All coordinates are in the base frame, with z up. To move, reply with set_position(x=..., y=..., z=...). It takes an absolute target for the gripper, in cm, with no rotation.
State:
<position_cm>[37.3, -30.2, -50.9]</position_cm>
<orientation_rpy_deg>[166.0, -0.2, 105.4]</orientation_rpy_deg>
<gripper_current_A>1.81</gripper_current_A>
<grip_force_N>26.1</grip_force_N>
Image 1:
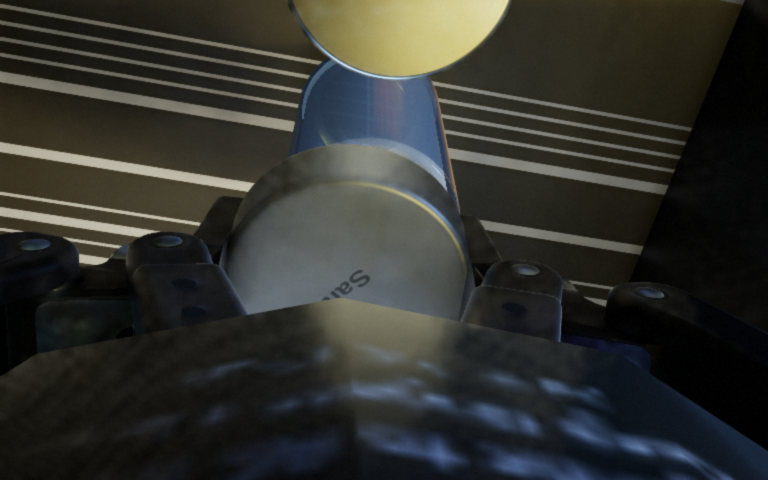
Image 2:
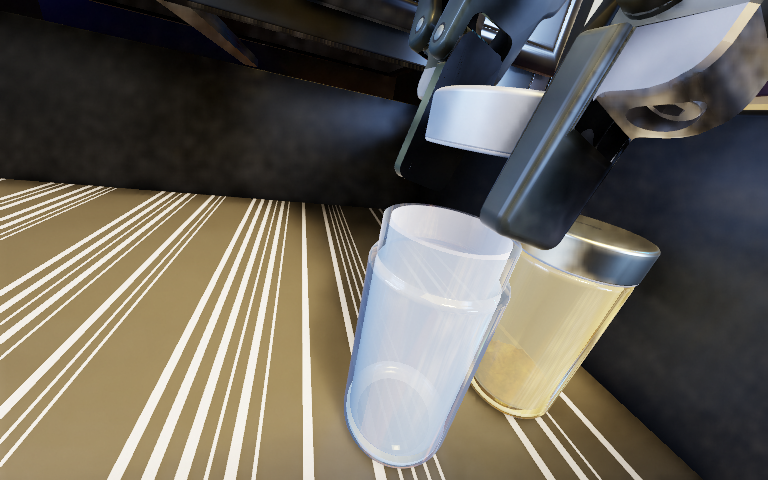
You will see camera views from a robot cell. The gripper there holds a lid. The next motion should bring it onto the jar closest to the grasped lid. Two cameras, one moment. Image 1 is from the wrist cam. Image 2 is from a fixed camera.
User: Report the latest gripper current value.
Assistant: 1.81 A
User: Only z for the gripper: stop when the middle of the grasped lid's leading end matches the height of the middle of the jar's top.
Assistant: set_position(x=37.3, y=-30.2, z=-54.2)
